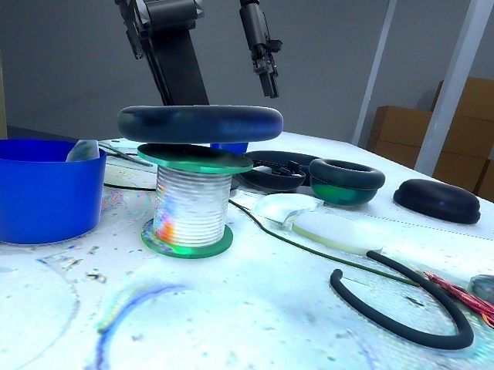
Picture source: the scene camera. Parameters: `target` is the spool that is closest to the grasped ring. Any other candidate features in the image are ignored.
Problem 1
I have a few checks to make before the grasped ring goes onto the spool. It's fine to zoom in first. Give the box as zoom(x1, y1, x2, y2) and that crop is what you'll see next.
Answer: zoom(90, 40, 310, 260)
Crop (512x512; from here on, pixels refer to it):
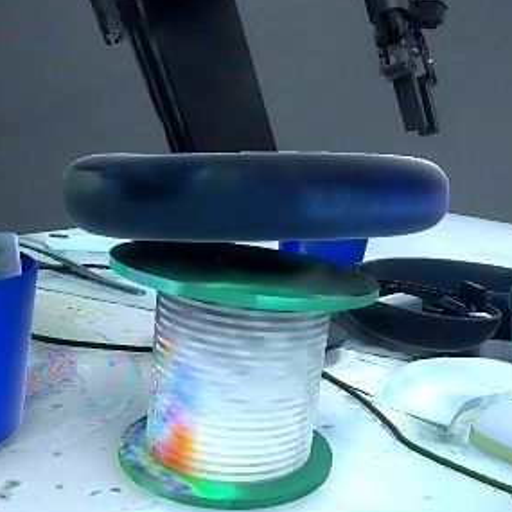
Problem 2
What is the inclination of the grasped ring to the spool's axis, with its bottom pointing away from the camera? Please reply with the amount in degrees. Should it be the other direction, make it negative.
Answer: -3
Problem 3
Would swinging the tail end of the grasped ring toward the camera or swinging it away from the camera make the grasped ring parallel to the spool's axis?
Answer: toward
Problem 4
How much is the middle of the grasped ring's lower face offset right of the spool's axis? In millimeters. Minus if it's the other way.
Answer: 2.9
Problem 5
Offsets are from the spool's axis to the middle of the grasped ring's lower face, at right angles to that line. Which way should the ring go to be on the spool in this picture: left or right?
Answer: left
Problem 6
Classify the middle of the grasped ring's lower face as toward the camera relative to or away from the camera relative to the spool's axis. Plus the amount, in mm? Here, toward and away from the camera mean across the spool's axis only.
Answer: Can't tell exactly from this view: somewhere between 3.0 mm toward and 9.0 mm away. I'd look again from closer, or from another side.
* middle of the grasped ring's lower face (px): (265, 232)
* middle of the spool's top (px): (250, 264)
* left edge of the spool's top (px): (111, 246)
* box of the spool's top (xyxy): [109, 239, 378, 299]
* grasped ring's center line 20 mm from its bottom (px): (262, 157)
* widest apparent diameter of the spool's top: 272 px
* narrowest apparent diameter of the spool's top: 48 px
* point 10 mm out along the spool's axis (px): (254, 229)
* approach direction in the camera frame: [-0.16, 0.95, 0.26]
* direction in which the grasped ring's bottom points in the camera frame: [0.00, 0.97, 0.23]
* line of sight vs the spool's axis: 80°
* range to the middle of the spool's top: 17.7 cm
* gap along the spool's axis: 9.5 mm
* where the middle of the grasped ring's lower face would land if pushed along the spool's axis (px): (261, 266)
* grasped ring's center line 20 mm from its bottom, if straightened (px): (274, 158)
